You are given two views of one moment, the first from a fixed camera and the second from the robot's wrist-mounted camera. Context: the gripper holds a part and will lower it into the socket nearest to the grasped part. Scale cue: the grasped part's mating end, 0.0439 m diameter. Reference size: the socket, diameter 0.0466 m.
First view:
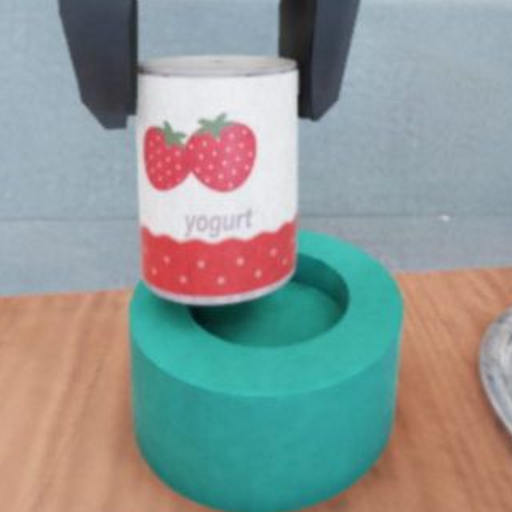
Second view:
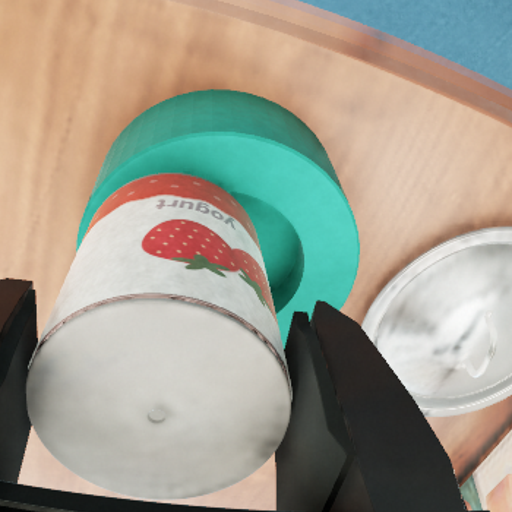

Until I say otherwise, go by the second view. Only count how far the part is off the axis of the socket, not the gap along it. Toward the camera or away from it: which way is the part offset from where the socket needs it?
Toward

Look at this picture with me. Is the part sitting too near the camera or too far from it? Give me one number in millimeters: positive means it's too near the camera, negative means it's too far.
+8 mm

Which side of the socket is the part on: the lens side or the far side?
the lens side

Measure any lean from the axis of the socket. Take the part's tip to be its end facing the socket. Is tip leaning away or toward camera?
away

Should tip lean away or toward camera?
toward

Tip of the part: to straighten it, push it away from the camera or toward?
Toward

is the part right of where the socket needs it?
no
